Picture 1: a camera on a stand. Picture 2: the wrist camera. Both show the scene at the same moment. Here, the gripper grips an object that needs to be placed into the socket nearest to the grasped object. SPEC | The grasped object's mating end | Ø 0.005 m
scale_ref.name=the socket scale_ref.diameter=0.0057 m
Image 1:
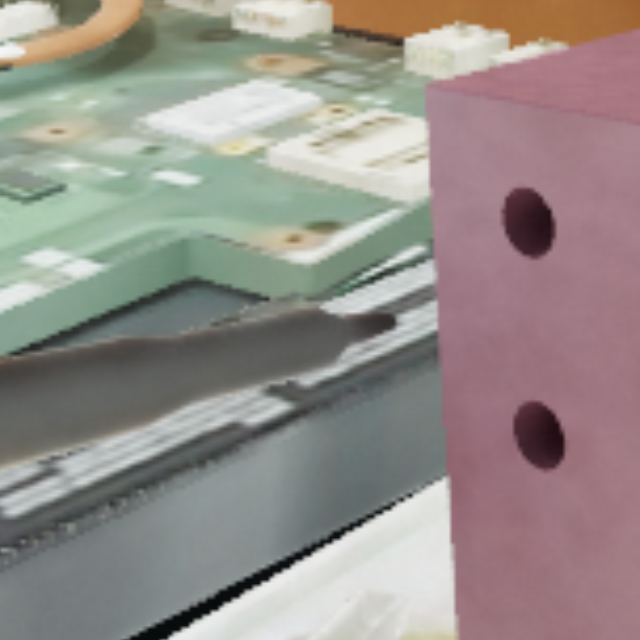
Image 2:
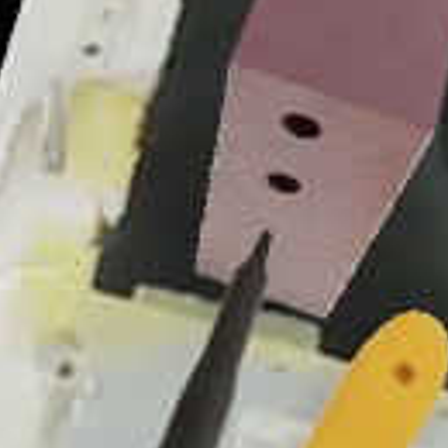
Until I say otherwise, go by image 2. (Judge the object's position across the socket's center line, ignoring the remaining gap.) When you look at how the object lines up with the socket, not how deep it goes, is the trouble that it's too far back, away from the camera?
Yes

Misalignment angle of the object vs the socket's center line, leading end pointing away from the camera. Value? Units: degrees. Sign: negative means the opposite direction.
4.3

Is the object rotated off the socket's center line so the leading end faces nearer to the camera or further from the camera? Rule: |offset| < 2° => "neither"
Further
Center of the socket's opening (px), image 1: (528, 222)
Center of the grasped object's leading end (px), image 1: (389, 321)
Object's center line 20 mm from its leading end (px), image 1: (174, 373)
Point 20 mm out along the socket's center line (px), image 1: (334, 284)
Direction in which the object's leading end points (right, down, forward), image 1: [0.73, -0.11, 0.67]
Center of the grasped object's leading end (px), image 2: (267, 233)
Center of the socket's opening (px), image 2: (301, 126)
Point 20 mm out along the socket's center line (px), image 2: (257, 251)
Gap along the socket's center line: 15.2 mm
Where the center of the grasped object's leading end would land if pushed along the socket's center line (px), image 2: (299, 141)
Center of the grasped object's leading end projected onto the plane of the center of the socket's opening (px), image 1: (534, 272)
